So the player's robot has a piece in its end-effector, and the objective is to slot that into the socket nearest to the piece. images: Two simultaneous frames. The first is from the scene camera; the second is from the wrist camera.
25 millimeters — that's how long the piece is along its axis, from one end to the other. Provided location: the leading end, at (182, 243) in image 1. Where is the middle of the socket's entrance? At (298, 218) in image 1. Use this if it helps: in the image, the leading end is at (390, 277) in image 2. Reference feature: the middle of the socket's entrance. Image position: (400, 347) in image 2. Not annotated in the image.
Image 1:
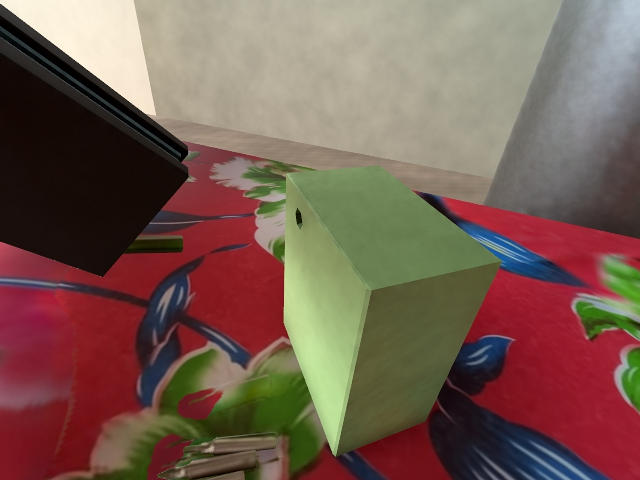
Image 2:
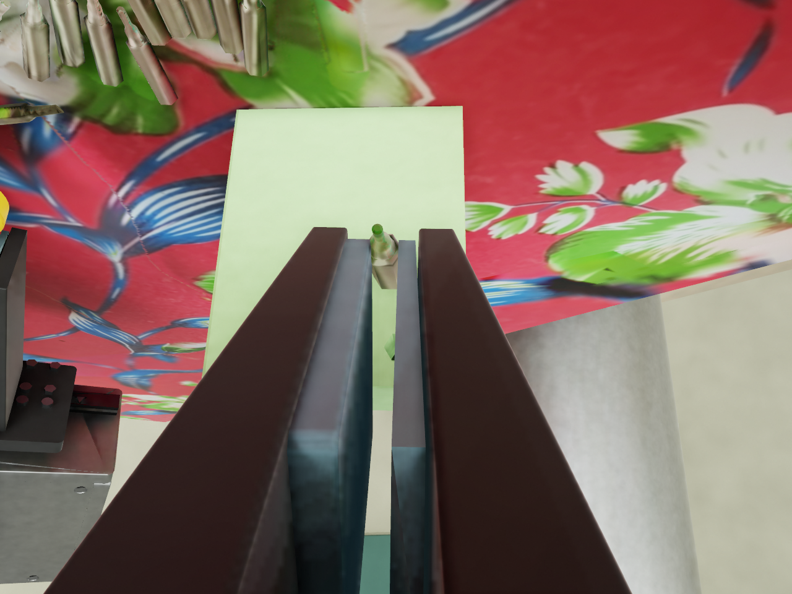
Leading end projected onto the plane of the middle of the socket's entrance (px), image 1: (298, 227)
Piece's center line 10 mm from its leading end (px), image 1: (137, 244)
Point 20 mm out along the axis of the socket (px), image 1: (224, 228)
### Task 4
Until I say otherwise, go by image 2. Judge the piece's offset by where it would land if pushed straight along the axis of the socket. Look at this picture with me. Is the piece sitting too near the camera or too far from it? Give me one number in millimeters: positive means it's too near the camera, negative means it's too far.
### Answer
-2.7 mm
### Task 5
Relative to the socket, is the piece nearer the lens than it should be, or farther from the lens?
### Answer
Farther
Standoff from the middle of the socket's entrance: 30.4 mm
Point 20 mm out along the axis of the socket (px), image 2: (394, 316)
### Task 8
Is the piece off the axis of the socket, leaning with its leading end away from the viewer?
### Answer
Yes
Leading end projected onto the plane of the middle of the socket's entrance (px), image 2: (399, 333)
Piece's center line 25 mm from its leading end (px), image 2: (377, 228)
